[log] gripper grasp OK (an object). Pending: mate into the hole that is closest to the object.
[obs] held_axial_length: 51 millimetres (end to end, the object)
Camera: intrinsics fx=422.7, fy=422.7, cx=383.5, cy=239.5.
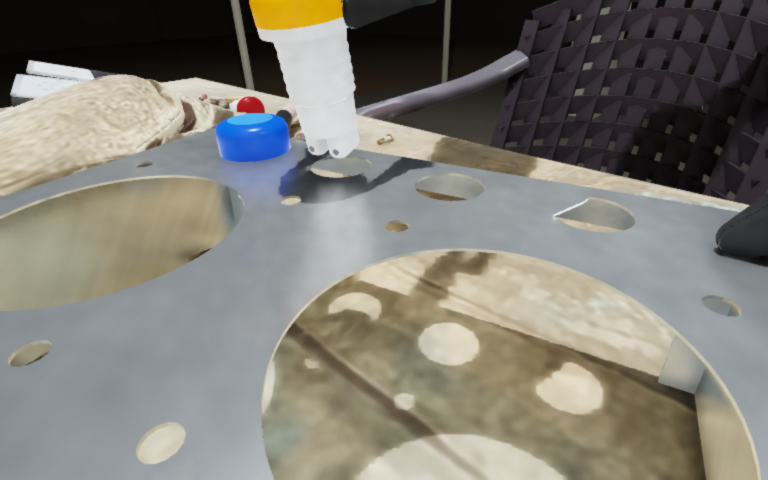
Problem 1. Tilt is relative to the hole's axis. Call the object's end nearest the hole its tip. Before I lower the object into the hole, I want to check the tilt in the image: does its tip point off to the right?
Yes
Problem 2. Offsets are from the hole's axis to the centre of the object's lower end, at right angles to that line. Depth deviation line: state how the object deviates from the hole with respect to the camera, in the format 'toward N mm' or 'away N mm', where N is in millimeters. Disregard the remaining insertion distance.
toward 6.2 mm
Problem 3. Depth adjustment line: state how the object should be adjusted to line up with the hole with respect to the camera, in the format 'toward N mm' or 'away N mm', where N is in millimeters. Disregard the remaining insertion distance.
away 6.2 mm
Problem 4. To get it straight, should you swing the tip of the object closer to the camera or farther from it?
closer
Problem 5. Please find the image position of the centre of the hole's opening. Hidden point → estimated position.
[341, 165]
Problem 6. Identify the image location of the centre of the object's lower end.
[335, 150]
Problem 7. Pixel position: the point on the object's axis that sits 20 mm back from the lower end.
[322, 91]
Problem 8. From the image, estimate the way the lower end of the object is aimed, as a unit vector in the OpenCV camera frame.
[0.13, 0.77, 0.63]
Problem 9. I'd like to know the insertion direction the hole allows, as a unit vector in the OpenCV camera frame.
[0.03, 0.86, 0.51]
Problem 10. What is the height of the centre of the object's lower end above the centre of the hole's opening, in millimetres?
7.7
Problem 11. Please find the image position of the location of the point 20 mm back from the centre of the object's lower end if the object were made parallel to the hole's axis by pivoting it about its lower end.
[329, 88]
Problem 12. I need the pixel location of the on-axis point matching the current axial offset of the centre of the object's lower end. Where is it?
[339, 144]
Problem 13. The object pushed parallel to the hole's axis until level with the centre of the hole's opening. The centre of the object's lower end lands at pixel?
[337, 172]
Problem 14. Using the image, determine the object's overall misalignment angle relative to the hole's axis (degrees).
10
